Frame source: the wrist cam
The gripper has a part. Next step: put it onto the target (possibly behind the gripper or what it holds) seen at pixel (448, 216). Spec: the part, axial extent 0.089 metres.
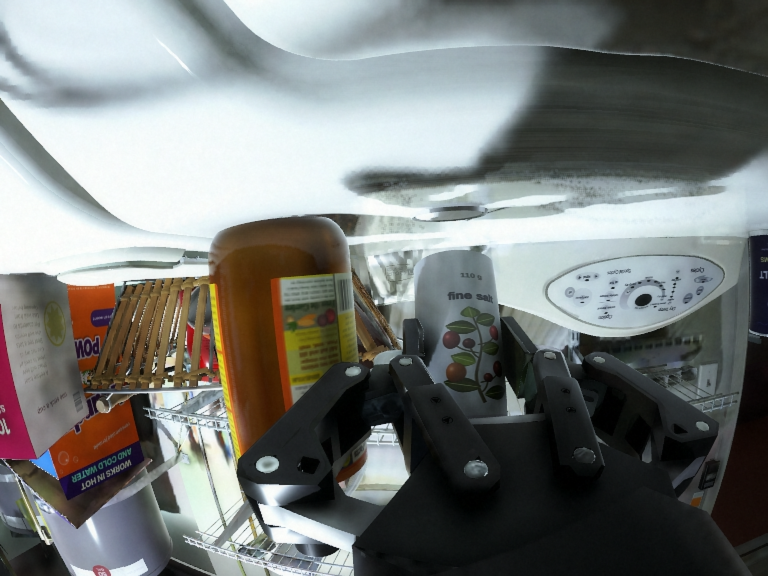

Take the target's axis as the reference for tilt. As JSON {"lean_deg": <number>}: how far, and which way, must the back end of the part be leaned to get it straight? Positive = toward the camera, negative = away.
{"lean_deg": -26}
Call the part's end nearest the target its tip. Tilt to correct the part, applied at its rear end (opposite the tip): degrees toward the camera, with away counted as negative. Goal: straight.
-26°
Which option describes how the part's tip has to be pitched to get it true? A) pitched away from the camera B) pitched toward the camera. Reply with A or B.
B
